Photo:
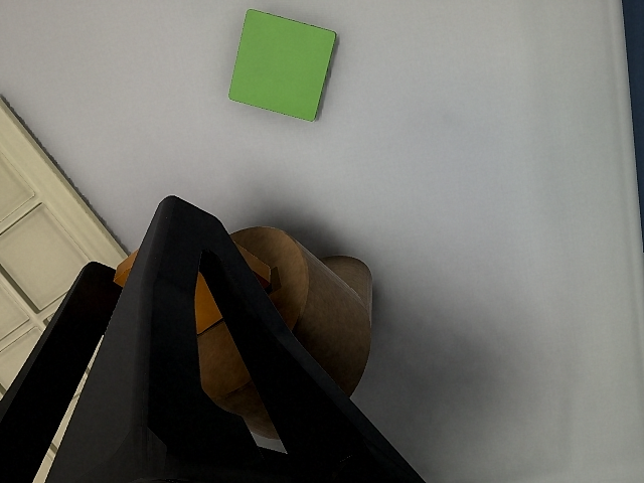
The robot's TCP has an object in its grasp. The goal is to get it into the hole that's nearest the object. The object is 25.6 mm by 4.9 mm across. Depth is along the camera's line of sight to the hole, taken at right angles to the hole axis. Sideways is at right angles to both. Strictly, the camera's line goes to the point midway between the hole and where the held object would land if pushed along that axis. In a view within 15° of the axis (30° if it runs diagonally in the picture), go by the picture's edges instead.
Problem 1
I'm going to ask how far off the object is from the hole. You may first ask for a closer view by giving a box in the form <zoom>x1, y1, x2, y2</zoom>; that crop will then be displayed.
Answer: <zoom>160, 200, 340, 380</zoom>
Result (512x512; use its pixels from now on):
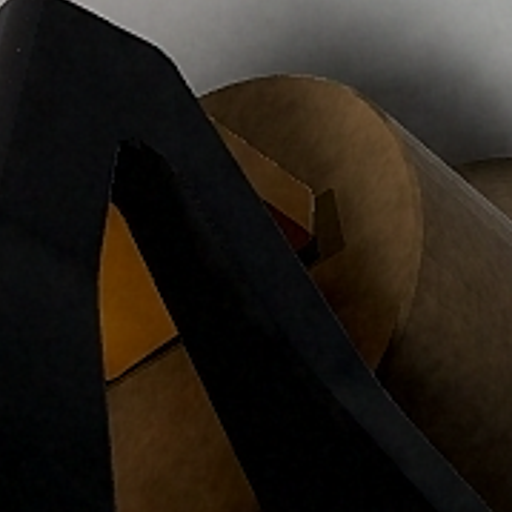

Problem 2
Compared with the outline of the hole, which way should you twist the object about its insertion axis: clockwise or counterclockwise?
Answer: Twist it counterclockwise.

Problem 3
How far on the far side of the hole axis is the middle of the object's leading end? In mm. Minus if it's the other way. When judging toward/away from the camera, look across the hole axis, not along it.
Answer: -4.3

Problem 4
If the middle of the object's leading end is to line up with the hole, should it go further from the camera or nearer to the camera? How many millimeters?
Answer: 4.3 mm further

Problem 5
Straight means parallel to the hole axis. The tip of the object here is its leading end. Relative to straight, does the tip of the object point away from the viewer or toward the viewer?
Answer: toward

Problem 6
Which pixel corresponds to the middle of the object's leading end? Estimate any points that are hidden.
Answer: [210, 292]

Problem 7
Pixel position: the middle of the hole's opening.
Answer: [192, 306]

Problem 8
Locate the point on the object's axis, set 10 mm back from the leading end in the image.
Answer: [120, 231]

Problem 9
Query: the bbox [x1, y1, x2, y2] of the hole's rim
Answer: [73, 206, 319, 403]

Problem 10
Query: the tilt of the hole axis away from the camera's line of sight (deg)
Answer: 50

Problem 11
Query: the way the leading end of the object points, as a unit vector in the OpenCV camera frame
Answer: [0.67, 0.53, 0.51]

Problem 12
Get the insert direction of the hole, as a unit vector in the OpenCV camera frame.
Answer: [0.54, 0.49, 0.68]

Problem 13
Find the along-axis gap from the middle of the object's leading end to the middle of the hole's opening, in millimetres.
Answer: 2.9

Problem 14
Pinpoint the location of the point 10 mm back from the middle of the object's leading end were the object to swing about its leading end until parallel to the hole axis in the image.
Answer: [132, 238]

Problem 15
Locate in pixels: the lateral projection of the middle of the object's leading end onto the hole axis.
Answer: [170, 291]

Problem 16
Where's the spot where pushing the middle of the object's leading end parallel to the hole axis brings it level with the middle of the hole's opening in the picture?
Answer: [232, 306]
